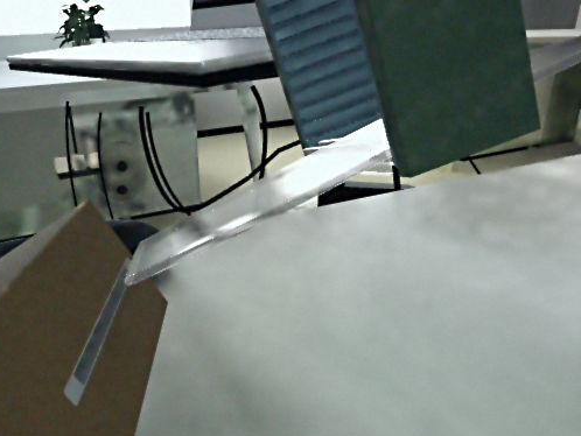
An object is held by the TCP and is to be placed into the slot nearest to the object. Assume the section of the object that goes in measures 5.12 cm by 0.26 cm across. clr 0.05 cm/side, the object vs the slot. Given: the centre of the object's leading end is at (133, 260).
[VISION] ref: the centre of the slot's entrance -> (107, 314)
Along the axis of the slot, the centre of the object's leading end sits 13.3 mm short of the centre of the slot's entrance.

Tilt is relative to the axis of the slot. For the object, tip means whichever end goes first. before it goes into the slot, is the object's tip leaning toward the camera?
yes
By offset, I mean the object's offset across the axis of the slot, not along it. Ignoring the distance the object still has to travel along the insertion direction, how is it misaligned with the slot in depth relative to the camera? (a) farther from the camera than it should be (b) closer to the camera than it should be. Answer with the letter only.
b
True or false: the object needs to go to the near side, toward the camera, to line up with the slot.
False
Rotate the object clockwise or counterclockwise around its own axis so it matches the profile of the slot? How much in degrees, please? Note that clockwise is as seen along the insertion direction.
counterclockwise, 8°
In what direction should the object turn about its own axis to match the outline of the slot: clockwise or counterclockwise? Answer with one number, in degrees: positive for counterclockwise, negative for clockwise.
8
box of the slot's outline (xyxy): [75, 269, 128, 378]
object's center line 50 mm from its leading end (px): (332, 161)
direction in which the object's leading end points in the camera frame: [-0.90, 0.45, 0.02]
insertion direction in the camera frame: [-0.83, 0.48, 0.26]
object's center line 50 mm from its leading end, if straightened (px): (331, 137)
